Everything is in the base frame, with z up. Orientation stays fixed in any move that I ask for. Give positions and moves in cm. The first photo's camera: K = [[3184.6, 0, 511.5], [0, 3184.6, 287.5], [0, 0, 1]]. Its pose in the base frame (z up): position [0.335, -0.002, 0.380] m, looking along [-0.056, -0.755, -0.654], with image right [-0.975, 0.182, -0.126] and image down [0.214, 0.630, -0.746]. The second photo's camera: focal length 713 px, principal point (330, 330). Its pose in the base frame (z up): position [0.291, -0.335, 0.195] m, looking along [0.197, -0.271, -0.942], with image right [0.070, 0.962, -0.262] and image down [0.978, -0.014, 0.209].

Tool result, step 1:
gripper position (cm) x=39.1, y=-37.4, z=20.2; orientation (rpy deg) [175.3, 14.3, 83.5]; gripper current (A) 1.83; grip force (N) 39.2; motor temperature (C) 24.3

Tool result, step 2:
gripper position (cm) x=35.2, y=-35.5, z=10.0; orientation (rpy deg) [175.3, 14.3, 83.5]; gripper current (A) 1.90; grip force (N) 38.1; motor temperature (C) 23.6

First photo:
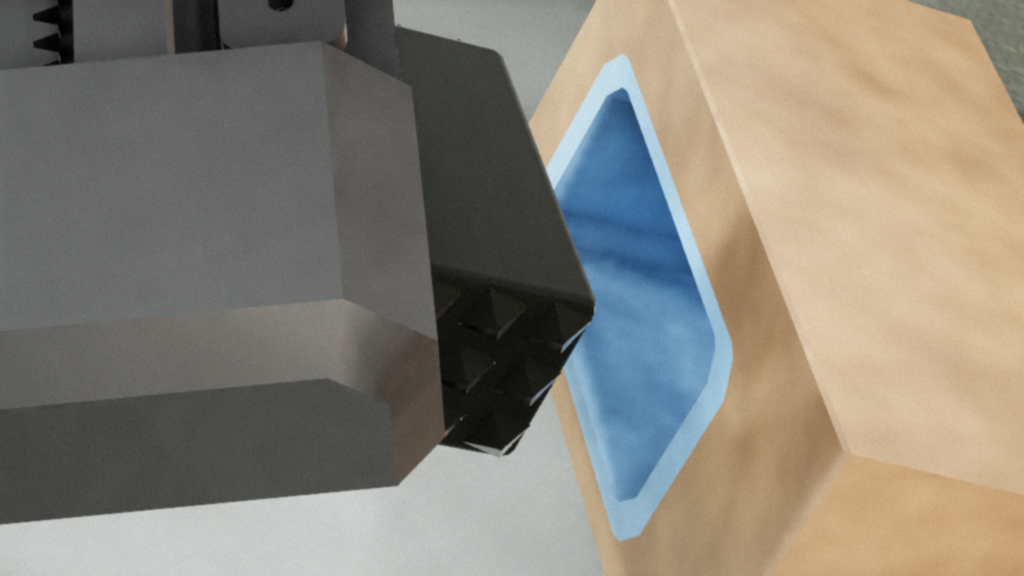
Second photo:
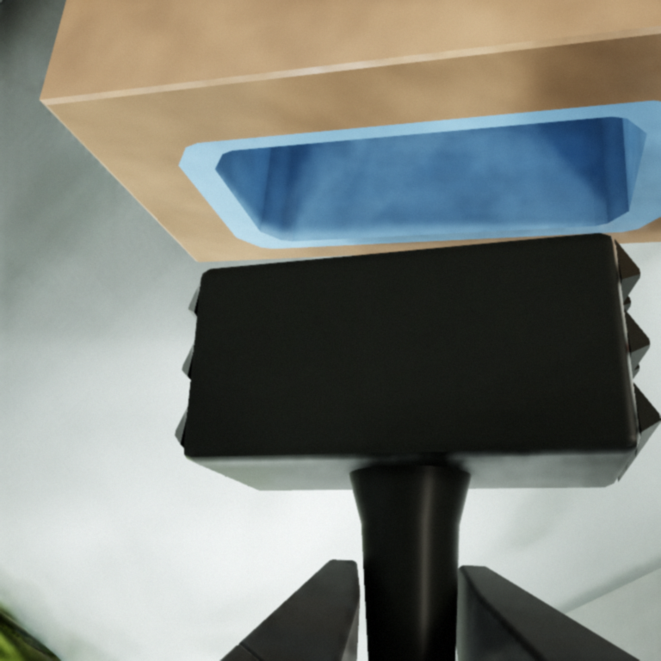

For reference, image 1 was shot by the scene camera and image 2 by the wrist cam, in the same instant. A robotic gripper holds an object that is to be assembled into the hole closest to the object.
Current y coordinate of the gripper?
-35.5
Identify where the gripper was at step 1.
x=39.1, y=-37.4, z=20.2
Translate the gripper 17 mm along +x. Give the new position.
x=36.9, y=-35.5, z=10.0
